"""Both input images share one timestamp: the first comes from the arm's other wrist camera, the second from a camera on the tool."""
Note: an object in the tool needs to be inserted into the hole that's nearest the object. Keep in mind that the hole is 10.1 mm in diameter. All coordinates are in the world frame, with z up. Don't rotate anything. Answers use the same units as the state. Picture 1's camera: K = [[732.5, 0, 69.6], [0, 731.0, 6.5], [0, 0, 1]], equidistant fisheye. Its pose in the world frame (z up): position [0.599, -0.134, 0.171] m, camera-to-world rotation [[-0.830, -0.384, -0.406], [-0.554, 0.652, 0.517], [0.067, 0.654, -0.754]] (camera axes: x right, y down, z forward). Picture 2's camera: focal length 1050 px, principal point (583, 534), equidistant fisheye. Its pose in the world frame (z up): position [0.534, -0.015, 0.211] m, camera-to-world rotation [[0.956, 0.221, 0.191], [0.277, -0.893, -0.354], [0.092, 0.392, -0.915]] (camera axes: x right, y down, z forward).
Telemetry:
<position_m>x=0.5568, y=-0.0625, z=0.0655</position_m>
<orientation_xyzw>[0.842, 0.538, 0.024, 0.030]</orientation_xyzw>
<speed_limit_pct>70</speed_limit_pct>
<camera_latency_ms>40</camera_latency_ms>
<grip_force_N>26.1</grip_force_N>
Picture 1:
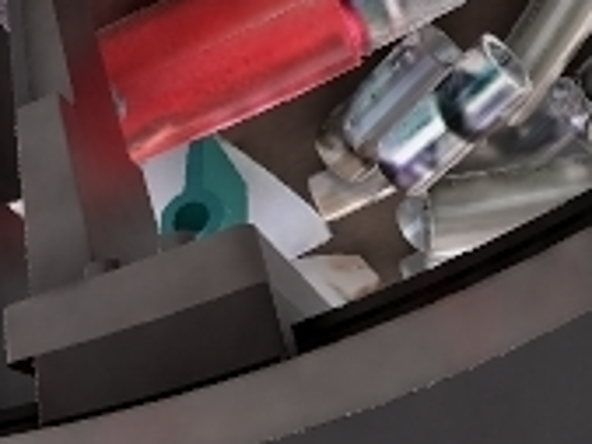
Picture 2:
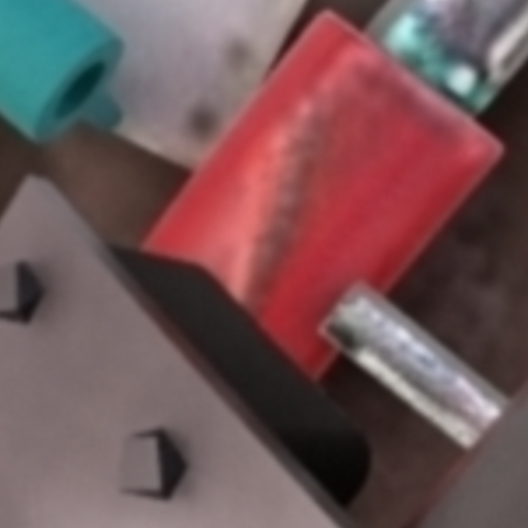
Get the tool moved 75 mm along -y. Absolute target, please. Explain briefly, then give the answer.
Now at x=0.5568, y=-0.0625, z=0.0655
Move by x=0.0000, y=-0.0750, z=0.0000
x: 0.5568 + 0.0000 = 0.5568
y: -0.0625 - 0.0750 = -0.1375
z: 0.0655 + 0.0000 = 0.0655
Answer: x=0.5568, y=-0.1375, z=0.0655

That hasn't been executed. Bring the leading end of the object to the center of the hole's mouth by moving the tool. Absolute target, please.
x=0.5153, y=-0.0409, z=0.0677
